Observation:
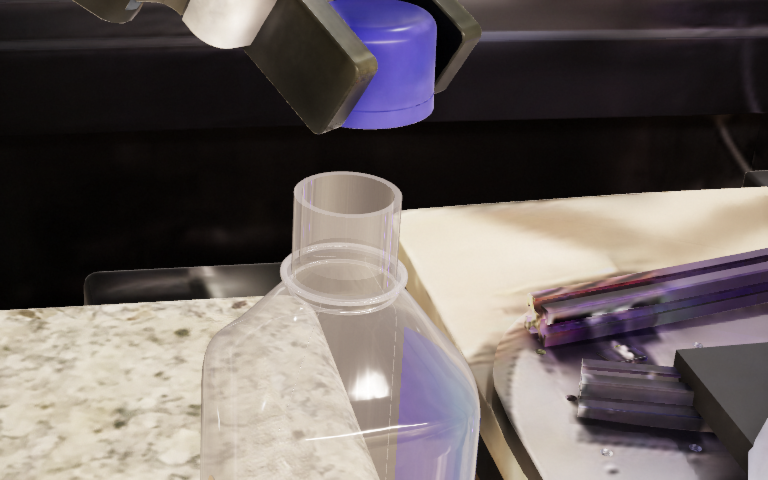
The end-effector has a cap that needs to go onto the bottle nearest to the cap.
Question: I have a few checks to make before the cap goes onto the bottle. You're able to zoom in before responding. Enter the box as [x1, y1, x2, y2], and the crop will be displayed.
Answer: [120, 0, 490, 370]
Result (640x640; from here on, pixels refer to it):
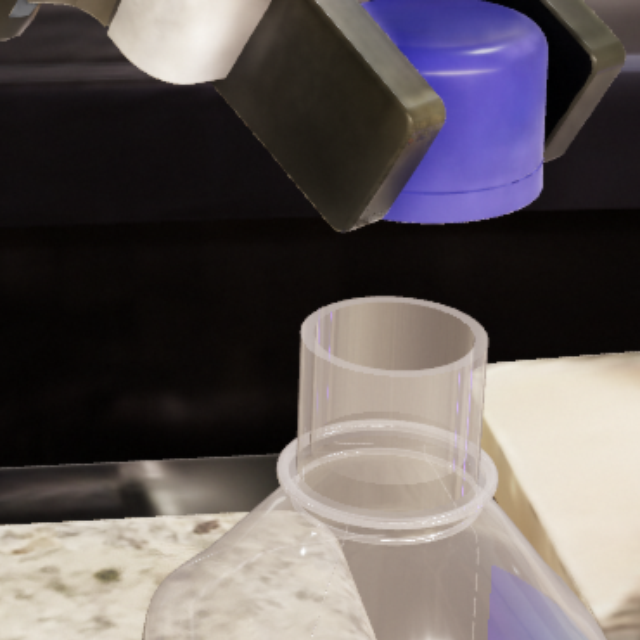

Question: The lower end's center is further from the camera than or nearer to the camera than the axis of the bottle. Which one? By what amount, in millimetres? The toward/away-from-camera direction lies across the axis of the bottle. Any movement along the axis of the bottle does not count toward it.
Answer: 1.9 mm further

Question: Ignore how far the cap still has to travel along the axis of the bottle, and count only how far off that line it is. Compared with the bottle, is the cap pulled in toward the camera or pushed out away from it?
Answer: Pushed out

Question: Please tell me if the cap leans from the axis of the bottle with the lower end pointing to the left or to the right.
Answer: right

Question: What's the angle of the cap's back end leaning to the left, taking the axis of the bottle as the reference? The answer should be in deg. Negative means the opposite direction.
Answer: 3

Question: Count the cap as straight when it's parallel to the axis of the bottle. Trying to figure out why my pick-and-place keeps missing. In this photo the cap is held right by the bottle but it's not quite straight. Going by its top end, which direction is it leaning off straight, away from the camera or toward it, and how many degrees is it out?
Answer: Away from the camera, 3°

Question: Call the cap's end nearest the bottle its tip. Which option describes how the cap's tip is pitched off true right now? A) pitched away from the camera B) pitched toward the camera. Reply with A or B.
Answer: B
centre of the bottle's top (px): (394, 335)
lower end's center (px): (428, 185)
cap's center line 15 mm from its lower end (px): (430, 75)
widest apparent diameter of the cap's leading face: 227 px
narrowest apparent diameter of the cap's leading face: 76 px
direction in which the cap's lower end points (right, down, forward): [-0.02, 0.91, 0.41]

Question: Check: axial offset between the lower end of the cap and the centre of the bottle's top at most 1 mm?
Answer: no
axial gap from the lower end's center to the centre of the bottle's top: 21.1 mm
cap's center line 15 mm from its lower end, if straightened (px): (435, 77)
